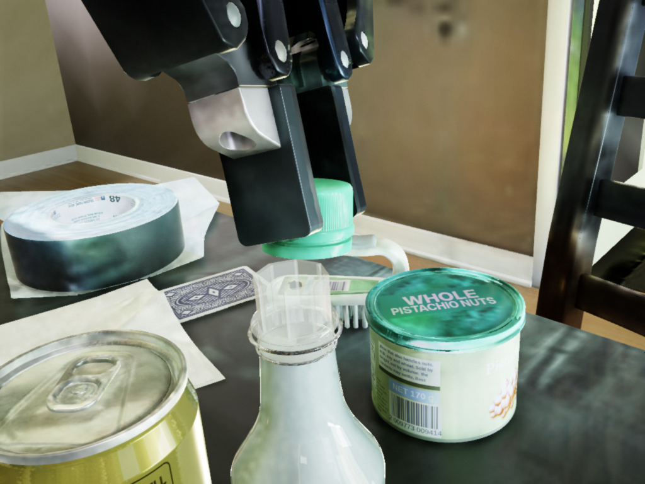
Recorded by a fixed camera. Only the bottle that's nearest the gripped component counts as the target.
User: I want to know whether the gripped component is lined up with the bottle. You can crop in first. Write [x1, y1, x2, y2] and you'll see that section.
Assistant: [220, 160, 400, 340]
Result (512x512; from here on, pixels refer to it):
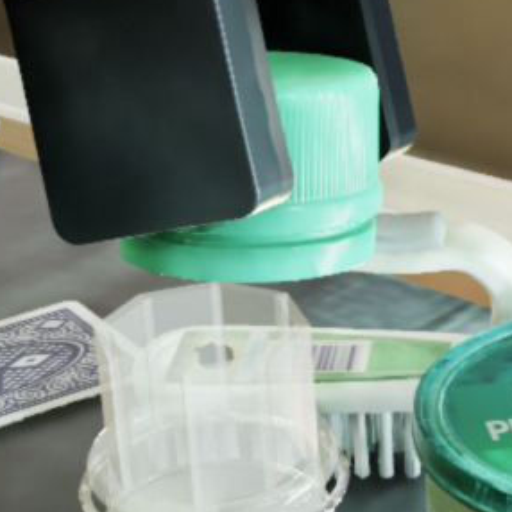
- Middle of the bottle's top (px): (201, 325)
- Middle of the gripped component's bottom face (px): (247, 251)
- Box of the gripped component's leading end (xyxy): [119, 222, 373, 283]
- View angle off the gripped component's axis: 76°
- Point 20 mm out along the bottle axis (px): (183, 129)
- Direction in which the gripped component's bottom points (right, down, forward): [0.00, 0.97, 0.23]
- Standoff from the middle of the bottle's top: 4.9 mm
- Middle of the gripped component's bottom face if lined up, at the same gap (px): (196, 278)
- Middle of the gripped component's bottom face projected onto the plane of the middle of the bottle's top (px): (250, 296)
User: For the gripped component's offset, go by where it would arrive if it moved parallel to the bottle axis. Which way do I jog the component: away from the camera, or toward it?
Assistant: toward
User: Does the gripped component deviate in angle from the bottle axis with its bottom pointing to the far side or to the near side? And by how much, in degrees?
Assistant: 9° to the near side
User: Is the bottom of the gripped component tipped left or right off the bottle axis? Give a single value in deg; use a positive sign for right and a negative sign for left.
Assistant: -4
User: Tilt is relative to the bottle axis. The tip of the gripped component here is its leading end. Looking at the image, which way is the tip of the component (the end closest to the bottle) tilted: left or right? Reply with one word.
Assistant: left
